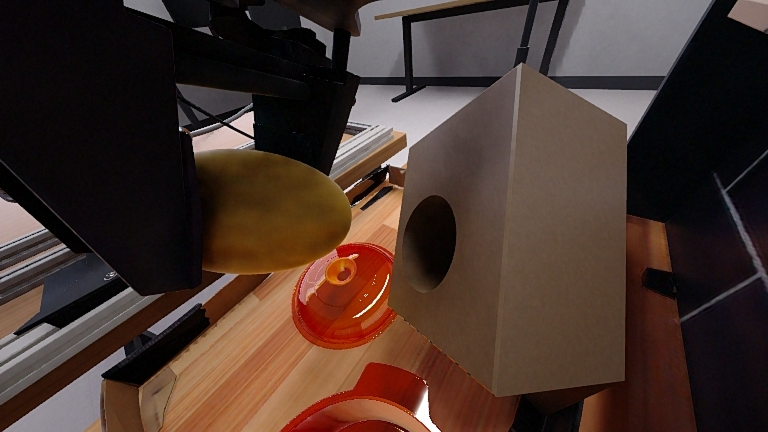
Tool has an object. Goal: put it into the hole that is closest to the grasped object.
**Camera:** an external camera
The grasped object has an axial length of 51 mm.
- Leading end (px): (351, 218)
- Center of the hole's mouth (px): (424, 241)
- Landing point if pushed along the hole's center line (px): (430, 233)

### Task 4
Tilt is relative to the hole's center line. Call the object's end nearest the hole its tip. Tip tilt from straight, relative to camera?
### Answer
7° toward the camera.

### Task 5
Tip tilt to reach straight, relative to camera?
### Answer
7° away from the camera.

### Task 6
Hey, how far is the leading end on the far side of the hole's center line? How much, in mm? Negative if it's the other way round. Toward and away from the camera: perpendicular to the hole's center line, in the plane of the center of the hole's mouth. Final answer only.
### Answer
-3.3

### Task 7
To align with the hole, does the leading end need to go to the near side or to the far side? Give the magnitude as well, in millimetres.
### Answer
Far side, 3.3 mm

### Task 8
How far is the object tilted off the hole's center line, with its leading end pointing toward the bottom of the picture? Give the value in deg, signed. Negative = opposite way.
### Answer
-7

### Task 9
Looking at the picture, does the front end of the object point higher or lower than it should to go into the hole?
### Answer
higher
